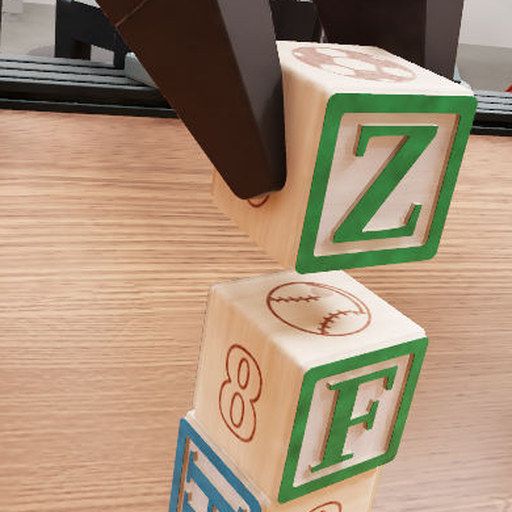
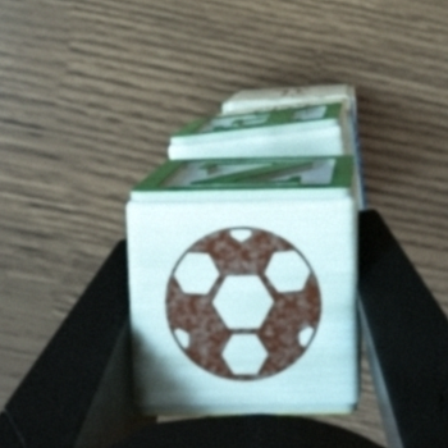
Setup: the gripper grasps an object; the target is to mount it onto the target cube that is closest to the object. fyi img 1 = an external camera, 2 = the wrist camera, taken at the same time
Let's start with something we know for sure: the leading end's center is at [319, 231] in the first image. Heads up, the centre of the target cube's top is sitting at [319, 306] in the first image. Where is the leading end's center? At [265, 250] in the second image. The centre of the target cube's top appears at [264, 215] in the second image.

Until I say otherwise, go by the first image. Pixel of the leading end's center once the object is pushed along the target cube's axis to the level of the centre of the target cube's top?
[306, 299]
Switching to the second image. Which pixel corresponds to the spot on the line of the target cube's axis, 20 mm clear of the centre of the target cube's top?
[254, 241]
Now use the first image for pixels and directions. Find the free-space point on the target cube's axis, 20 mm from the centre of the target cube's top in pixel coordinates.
[339, 205]
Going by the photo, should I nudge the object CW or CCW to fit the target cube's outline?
Nudge it 5° CCW.
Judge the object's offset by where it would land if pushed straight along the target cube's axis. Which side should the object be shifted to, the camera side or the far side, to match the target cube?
The camera side, 1.7 mm.
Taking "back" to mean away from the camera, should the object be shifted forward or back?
forward
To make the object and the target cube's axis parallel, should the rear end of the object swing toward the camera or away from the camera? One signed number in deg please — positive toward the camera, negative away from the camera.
1
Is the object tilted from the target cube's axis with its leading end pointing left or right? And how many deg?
Left, 1 degree
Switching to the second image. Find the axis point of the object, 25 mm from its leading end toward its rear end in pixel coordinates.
[246, 294]
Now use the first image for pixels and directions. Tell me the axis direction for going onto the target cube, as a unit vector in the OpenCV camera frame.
[-0.16, 0.88, 0.45]
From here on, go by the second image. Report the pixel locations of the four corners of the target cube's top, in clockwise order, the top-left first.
[165, 137], [342, 116], [363, 292], [188, 312]
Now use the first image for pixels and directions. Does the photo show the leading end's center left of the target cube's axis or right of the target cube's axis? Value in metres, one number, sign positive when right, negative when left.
-0.0025
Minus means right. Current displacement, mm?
2.5 mm
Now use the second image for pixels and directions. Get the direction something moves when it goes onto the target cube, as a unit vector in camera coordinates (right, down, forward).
[0.02, -0.06, 1.00]
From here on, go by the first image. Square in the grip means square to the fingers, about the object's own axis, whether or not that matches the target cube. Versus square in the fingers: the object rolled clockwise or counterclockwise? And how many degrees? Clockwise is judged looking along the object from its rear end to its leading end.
Clockwise, 6 degrees
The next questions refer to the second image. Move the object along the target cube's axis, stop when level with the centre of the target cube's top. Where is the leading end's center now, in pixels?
[271, 231]
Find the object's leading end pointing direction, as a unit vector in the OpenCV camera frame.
[0.04, -0.06, 1.00]
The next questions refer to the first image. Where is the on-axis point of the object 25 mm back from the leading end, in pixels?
[348, 91]
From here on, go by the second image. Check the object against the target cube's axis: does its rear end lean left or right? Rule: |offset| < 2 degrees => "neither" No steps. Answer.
neither
